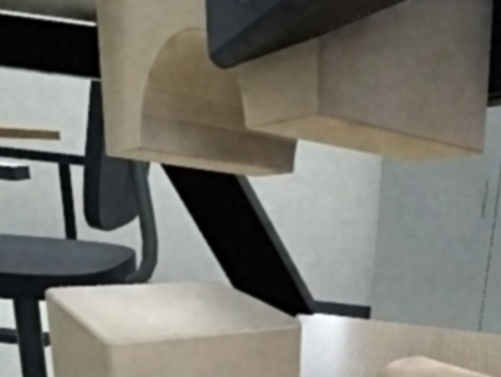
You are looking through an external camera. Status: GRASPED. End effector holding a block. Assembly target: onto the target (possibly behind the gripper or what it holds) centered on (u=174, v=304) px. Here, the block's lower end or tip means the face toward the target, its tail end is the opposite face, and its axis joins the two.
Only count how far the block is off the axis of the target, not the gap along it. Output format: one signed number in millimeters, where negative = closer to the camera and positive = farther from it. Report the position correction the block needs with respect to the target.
-10.0
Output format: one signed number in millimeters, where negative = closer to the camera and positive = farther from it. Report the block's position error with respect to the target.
10.0
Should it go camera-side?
Yes.
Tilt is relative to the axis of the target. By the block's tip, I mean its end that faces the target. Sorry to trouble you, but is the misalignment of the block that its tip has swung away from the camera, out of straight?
No
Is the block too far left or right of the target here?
right
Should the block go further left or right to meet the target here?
left
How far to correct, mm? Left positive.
15.0 mm
